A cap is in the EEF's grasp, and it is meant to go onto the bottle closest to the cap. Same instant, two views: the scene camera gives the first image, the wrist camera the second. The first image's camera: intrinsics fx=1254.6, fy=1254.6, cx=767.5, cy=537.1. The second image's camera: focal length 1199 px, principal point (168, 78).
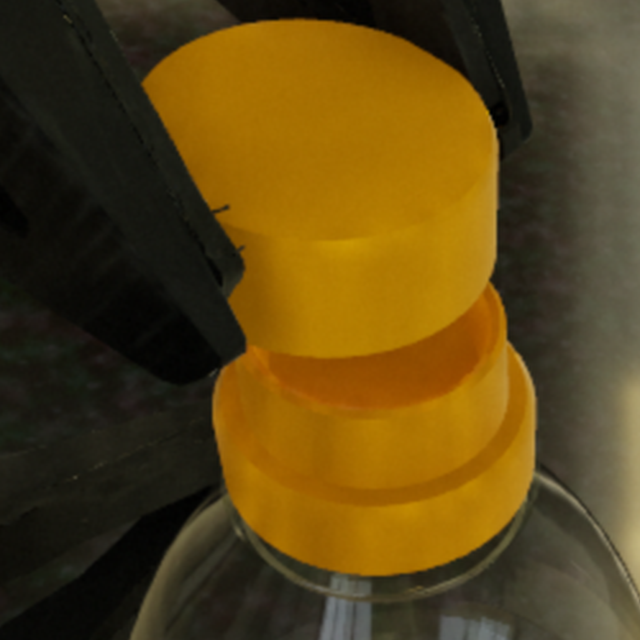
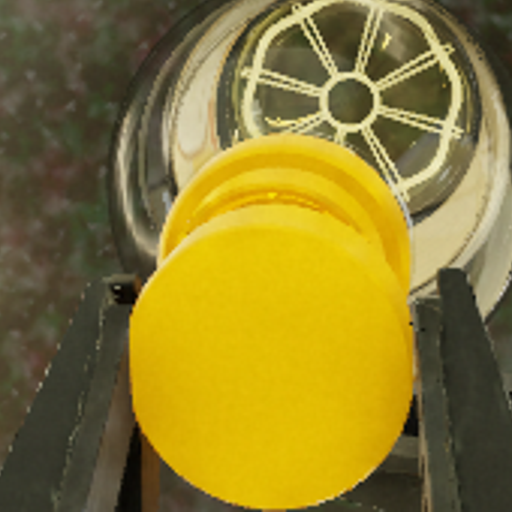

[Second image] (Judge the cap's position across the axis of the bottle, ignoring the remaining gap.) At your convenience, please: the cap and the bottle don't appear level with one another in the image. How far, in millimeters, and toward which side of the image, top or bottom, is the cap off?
Toward the bottom, 3.3 mm
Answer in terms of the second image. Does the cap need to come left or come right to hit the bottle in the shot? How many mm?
Left, 1.2 mm
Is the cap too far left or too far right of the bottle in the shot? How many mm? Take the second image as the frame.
Right, 1.2 mm
